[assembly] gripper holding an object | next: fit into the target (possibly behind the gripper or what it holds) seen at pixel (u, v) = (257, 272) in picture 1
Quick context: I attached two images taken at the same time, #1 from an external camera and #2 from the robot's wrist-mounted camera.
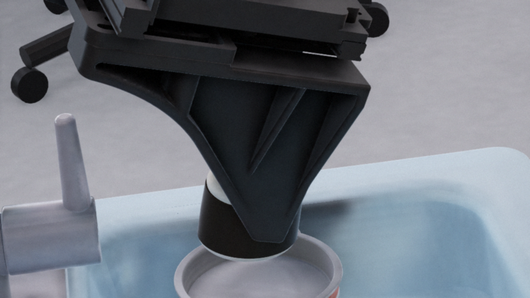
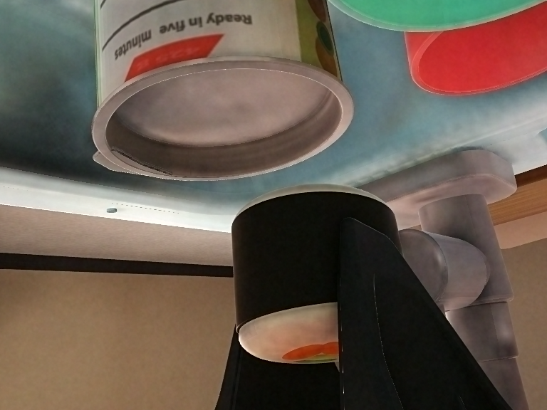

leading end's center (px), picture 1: [245, 243]
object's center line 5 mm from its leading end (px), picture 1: [247, 232]
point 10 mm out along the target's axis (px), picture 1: [256, 251]
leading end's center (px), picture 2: [312, 209]
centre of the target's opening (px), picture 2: [227, 133]
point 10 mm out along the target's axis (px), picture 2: [231, 169]
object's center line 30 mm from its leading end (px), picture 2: [331, 340]
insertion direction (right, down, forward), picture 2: [-0.14, -0.95, 0.29]
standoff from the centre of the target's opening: 26 mm
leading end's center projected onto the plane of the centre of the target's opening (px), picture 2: [296, 109]

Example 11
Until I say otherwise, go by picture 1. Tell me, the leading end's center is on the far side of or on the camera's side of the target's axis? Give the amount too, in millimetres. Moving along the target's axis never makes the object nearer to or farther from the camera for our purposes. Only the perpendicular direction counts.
camera's side, 19 mm

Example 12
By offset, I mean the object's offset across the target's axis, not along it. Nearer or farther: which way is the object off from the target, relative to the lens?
Nearer

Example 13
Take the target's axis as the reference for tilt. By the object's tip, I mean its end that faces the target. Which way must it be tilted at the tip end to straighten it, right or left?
right

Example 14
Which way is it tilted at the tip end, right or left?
left

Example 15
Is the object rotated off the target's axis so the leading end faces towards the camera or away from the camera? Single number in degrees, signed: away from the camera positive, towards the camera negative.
4.2

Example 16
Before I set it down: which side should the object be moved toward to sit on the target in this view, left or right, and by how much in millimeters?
Right, 4 millimeters

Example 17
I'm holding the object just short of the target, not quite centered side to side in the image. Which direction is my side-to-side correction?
Rightward.
